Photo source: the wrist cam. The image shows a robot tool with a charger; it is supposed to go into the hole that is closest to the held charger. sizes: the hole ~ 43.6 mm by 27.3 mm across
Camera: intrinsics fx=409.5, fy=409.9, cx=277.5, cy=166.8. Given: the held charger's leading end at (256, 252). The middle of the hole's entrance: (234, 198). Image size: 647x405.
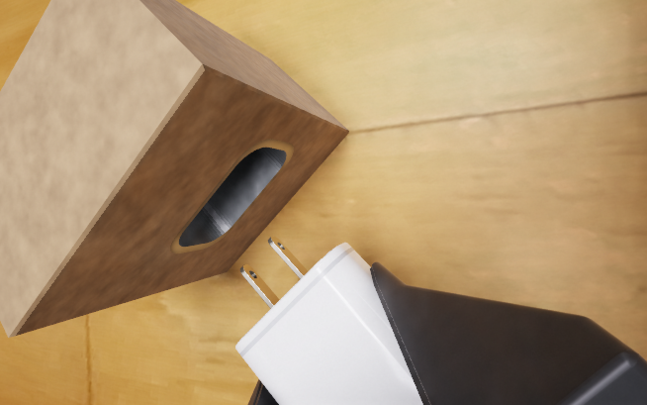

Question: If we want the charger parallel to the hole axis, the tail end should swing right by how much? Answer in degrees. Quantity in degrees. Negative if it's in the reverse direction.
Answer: -1
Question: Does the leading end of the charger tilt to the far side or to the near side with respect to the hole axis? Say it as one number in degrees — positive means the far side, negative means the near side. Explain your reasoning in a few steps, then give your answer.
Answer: If it were straight, the charger would be seen about 75° from end-on
It's seen about 79° from end-on
Its tail end leans 79 - 75 = 4° to the far side, so its leading end points to the near side
Answer: -4
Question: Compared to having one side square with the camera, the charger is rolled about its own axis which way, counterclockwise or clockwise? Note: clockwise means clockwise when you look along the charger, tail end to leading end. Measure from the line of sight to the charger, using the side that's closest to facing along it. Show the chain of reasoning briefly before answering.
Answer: Across its leading end, its midline runs from (241, 267) to (272, 236)
Square to the camera, that would run from (239, 268) to (274, 236)
So it's rolled about 20° counterclockwise
Answer: Counterclockwise
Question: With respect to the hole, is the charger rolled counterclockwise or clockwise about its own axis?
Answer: Clockwise
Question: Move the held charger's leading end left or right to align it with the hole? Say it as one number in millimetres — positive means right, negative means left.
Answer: 5.3
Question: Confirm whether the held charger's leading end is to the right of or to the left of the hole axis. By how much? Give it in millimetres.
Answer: Left, 5.3 mm
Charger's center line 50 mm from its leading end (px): (376, 390)
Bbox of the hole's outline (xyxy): [178, 147, 285, 246]
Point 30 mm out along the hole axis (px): (294, 269)
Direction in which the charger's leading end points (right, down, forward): [-0.66, -0.69, 0.30]
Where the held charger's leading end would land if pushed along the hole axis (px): (221, 209)
